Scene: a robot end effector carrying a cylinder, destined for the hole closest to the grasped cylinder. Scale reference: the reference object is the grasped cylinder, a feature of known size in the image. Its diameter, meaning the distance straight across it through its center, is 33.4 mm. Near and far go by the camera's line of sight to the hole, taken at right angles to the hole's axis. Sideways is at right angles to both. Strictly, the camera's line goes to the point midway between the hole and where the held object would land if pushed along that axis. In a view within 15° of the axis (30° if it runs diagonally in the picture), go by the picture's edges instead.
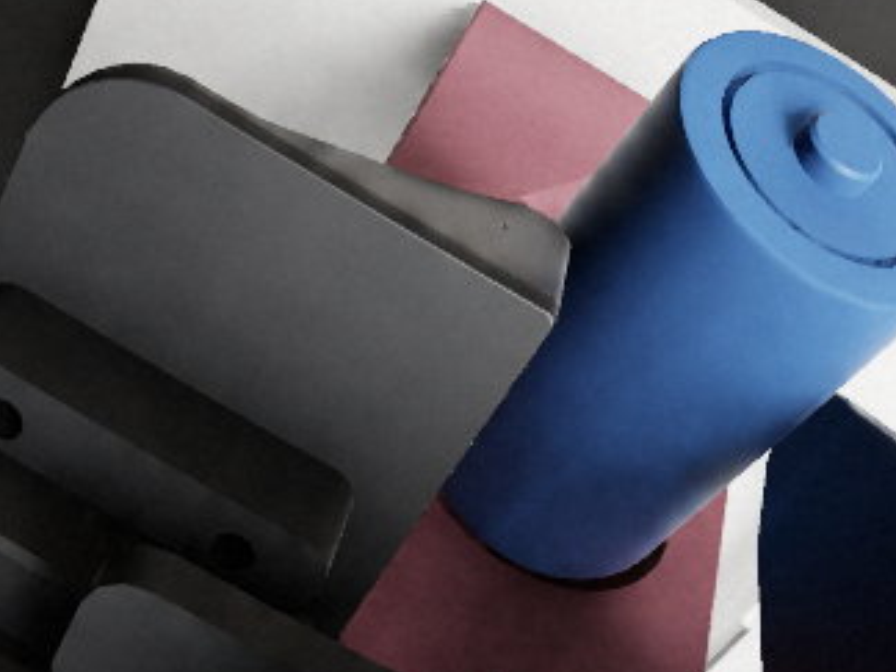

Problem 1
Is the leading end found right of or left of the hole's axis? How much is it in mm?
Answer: Left, 0.6 mm
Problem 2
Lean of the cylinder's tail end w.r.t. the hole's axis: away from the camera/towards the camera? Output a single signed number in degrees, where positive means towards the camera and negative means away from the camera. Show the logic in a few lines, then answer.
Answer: If it were straight, the cylinder would be seen about 51° from end-on
It's seen about 41° from end-on
Its tail end leans 51 - 41 = 10° towards the camera, so its leading end points away from the camera
=> 10
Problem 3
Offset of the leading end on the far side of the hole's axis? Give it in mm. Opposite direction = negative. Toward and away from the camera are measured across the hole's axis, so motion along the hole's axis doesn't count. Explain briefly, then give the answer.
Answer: Leading end at (549, 455), hole at (545, 467)
Gap along the axis ≈ 4.1 mm
Pushed straight in, it lands at (533, 475)
Its miss has a component of 14.2 px towards the camera
Scale that way ≈ 5.19 px/mm
Offset = 14.2 / 5.19 = 2.7 mm
=> -2.7
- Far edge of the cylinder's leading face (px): (612, 378)
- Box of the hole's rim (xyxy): [411, 355, 670, 591]
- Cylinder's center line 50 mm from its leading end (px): (786, 207)
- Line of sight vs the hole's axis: 51°
